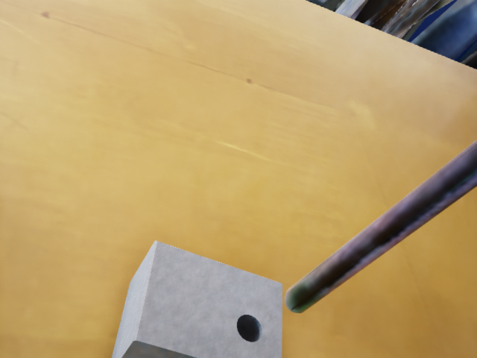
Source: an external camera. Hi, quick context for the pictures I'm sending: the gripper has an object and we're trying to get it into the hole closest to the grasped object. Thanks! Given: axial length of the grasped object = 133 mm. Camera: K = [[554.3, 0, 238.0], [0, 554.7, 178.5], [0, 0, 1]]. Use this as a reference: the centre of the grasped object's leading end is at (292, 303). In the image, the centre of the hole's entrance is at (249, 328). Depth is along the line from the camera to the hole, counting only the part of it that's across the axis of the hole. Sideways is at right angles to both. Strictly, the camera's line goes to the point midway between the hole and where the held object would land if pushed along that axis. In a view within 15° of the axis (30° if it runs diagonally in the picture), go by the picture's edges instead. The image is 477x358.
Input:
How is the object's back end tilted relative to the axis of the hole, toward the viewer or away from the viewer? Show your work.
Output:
If it were straight, the object would be seen about 43° from end-on
It's seen about 48° from end-on
Its back end leans 48 - 43 = 5° away from the viewer, so its leading end points toward the viewer
Answer: away

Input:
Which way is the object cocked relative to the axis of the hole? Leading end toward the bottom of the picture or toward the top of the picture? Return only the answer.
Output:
up
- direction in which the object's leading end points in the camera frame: [-0.54, 0.58, 0.61]
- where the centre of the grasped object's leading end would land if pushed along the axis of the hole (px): (255, 338)
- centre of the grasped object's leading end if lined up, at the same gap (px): (284, 291)
